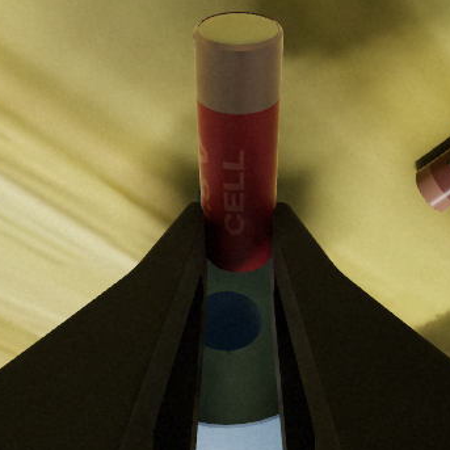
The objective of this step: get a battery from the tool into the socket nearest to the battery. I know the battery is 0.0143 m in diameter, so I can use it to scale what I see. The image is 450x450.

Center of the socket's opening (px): [226, 320]
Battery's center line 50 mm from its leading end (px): [238, 29]
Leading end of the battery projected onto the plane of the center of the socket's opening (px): [239, 313]
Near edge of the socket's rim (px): [227, 351]
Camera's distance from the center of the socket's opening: 14.0 cm
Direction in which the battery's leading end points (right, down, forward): [-0.04, 0.84, 0.55]
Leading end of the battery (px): [238, 252]

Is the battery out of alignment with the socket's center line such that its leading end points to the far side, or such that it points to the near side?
Near side
